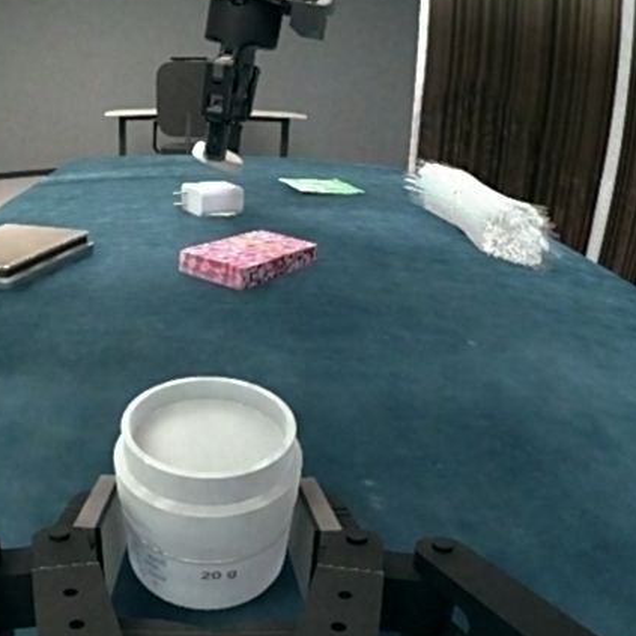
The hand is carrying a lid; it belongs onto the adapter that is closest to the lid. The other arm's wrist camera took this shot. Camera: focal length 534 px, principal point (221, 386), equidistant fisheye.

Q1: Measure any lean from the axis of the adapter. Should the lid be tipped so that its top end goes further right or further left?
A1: left
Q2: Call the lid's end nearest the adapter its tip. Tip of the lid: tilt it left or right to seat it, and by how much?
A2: Right by 23°
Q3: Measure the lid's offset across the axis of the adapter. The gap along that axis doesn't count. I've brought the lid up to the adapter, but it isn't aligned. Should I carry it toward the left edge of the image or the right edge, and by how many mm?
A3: The left edge, 3.6 mm
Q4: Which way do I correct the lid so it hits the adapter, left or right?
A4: left
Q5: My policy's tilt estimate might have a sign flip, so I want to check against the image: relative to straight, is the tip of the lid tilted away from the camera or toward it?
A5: The tip is tilted away from the camera.
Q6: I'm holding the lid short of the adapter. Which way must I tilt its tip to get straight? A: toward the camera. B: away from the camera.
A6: A
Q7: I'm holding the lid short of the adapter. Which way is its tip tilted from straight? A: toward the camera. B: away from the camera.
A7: B
